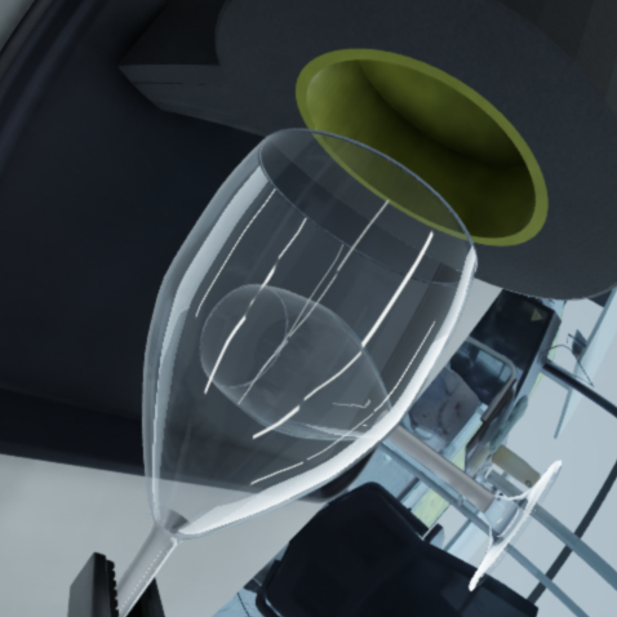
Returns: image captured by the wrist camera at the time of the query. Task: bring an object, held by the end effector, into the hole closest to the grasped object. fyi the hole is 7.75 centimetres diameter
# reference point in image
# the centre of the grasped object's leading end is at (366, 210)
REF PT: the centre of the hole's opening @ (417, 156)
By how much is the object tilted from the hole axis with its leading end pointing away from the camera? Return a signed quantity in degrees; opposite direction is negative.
0
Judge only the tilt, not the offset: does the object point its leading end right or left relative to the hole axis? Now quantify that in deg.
left, 1 degree
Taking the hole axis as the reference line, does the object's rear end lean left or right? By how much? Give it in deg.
right, 1 degree
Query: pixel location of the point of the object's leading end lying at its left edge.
(259, 153)
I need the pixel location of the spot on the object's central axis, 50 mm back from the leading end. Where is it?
(281, 350)
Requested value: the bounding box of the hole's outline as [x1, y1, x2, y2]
[306, 60, 535, 238]
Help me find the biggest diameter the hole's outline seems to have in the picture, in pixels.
260 px
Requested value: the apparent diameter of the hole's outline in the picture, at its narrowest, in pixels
127 px
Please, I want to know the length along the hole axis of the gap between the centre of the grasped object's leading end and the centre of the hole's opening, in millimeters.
28.1 mm
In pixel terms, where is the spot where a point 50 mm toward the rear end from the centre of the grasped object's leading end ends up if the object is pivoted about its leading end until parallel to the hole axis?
(279, 348)
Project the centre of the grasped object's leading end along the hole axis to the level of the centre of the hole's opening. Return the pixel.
(405, 146)
